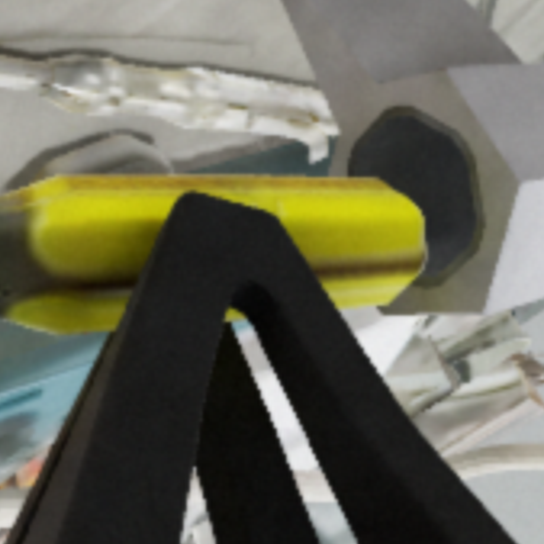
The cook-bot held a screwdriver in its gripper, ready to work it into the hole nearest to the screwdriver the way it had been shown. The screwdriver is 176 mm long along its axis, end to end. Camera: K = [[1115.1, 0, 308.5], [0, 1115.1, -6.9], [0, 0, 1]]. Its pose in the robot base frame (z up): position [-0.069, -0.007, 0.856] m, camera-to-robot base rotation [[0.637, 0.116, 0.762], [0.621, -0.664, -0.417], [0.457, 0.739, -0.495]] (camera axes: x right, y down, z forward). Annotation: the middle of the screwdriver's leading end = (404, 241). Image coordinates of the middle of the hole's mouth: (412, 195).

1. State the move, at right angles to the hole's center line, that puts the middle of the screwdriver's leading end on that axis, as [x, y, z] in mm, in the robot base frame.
[-0.6, 3.6, -5.9]
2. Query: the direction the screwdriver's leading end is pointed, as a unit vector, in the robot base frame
[0.98, 0.16, 0.15]
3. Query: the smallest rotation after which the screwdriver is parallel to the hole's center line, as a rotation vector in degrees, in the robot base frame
[-1, 8, 0]
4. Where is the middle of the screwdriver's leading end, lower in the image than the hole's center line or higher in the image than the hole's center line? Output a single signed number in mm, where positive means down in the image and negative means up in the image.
+6.9
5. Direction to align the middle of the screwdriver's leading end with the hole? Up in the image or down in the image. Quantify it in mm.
6.9 mm up
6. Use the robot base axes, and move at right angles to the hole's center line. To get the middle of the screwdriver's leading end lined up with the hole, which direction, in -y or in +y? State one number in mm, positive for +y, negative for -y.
+3.6
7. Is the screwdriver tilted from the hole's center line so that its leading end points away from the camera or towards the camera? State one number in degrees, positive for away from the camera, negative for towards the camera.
-4
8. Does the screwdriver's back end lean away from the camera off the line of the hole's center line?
Yes
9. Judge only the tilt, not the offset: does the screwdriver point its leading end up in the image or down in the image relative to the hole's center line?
Down
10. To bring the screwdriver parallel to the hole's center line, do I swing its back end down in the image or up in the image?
Down
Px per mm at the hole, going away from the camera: 4.6
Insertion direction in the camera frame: [0.72, 0.01, 0.69]
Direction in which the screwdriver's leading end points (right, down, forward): [0.79, 0.12, 0.61]
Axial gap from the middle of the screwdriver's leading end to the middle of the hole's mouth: 3.3 mm
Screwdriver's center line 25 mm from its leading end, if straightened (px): (288, 265)
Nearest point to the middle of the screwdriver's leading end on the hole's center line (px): (398, 197)
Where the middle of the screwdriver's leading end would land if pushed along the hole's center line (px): (417, 238)
